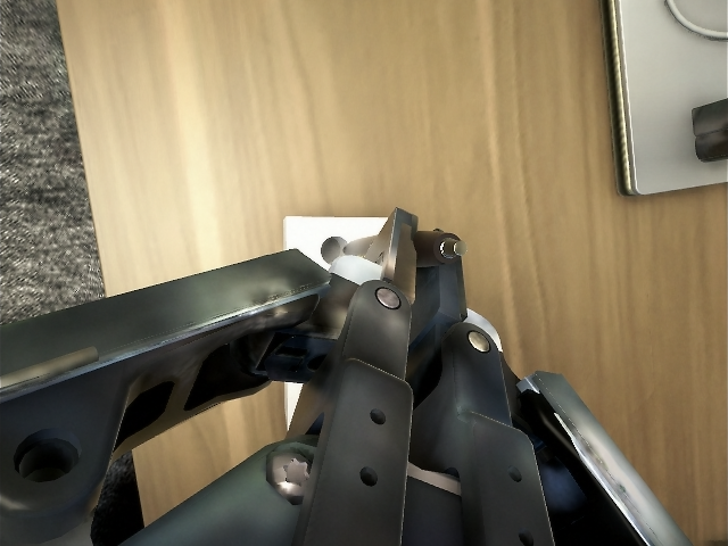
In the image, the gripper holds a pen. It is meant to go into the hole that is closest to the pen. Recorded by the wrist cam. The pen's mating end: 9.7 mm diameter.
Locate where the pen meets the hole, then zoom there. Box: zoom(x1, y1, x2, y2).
zoom(270, 190, 390, 310)
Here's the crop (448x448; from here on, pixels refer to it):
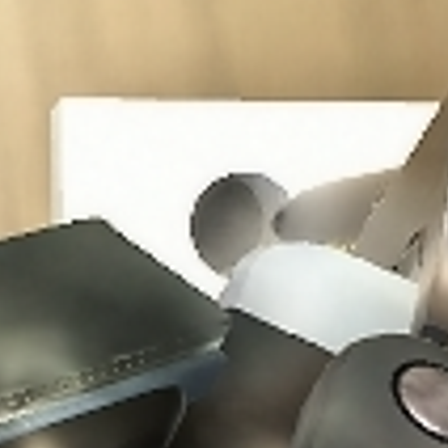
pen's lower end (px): (291, 223)
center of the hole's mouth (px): (244, 226)
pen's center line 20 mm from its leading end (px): (320, 223)
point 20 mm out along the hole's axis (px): (267, 230)
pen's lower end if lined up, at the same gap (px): (246, 227)
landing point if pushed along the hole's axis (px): (289, 223)
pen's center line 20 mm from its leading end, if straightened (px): (319, 227)

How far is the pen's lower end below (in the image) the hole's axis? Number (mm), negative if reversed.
-0.4

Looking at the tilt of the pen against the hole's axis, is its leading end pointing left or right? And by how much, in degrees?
left, 0.2 degrees
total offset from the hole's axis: 5.9 mm
